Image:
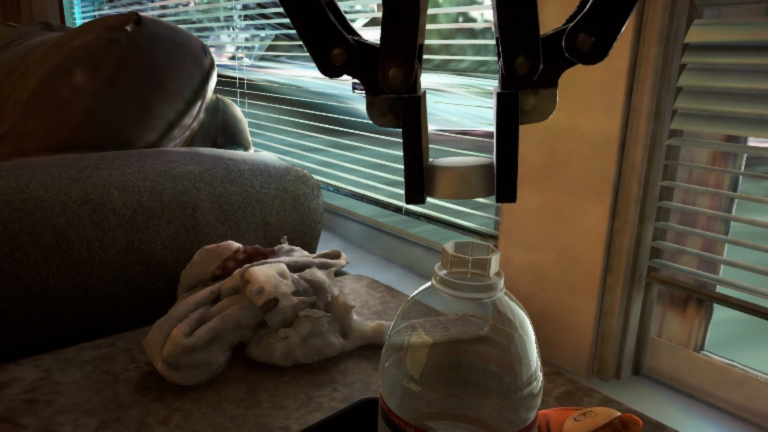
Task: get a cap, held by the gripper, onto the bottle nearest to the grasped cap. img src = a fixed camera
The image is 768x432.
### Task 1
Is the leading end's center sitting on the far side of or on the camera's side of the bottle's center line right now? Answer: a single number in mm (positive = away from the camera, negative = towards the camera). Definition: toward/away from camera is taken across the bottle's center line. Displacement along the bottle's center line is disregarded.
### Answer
-7.7

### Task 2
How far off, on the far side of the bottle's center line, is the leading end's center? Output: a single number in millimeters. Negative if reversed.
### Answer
-7.7

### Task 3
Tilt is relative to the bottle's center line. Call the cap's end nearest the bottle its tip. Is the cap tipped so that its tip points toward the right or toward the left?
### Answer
Its tip points toward the right.
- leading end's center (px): (461, 191)
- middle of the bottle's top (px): (471, 248)
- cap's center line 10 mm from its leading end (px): (460, 163)
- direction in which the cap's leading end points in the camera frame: [0.05, 0.97, 0.23]
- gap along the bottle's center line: 23.4 mm
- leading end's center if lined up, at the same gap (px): (476, 188)
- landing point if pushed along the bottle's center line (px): (456, 254)
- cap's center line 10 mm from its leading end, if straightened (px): (463, 164)
